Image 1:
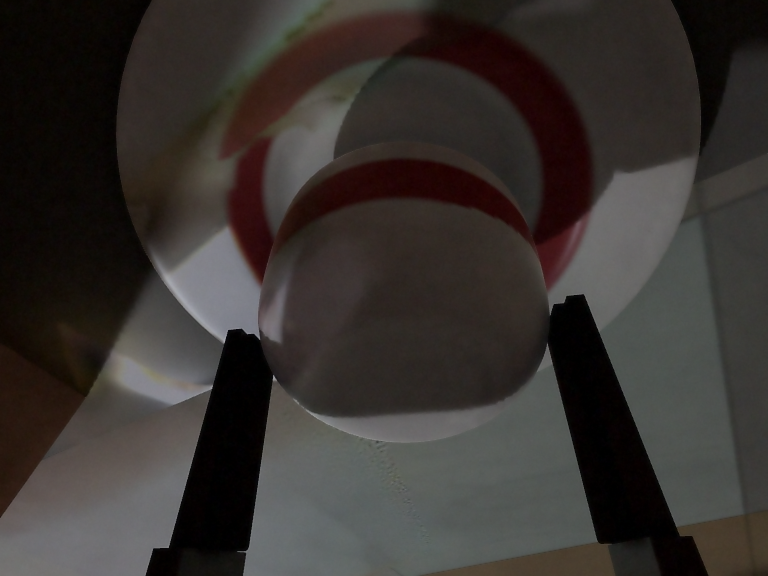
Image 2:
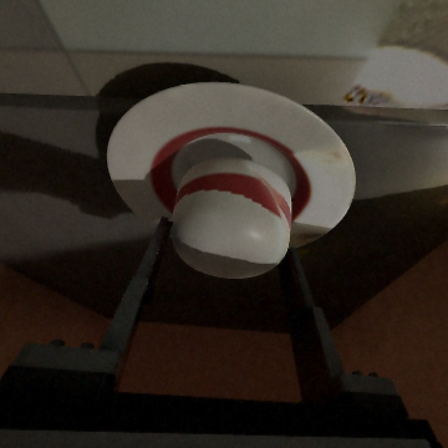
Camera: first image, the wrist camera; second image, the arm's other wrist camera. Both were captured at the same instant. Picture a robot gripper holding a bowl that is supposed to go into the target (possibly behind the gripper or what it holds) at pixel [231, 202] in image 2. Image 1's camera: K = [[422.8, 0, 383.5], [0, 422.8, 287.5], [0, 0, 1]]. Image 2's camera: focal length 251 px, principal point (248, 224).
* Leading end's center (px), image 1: (402, 260)
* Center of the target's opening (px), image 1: (401, 234)
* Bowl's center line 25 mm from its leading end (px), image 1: (401, 312)
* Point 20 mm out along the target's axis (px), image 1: (402, 271)
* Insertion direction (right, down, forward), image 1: [0.02, -0.61, 0.79]
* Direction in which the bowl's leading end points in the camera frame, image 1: [0.04, -0.62, 0.78]
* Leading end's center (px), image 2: (235, 199)
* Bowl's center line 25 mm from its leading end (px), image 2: (231, 229)
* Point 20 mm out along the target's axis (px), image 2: (227, 224)
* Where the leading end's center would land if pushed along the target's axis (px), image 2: (235, 196)
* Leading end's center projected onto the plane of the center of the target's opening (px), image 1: (402, 255)
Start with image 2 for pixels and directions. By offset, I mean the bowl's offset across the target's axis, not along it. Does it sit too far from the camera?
No.
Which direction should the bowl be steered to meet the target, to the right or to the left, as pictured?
It should be steered to the left.
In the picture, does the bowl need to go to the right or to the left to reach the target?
It needs to go to the left.
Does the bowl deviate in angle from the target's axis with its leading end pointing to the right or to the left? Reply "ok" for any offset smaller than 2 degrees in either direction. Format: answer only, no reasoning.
ok
